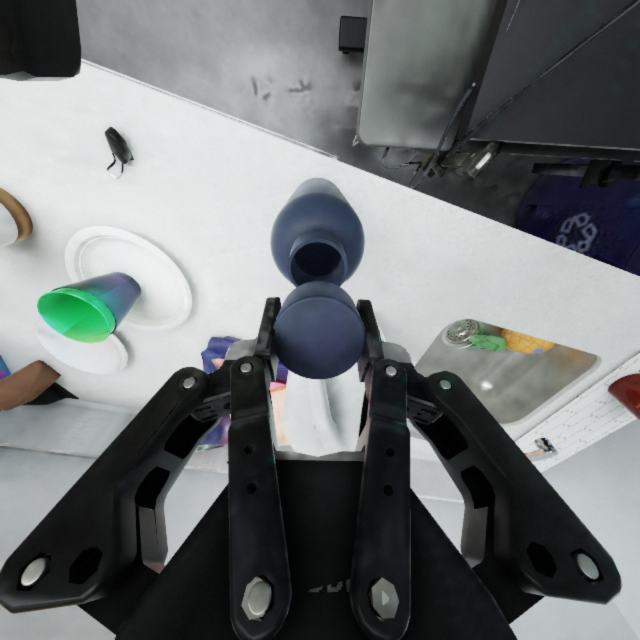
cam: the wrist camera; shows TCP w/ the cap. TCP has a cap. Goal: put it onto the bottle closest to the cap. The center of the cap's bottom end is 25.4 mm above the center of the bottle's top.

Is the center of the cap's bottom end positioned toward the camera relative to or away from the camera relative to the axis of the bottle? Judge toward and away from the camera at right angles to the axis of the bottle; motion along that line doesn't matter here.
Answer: Away
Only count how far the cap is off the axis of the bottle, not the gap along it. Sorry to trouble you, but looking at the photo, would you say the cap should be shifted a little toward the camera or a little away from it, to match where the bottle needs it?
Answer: toward
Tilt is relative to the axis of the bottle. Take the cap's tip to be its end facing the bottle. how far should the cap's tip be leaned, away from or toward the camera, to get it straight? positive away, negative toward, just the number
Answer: -12°
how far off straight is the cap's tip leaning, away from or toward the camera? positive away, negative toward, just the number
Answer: +12°
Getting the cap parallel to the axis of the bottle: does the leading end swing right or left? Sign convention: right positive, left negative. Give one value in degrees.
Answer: 0
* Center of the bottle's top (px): x=317, y=269
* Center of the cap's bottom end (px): x=318, y=318
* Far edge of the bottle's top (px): x=317, y=296
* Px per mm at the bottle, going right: 1.7
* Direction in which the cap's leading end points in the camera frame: [-0.01, -0.38, 0.92]
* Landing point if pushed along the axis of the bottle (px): x=318, y=296
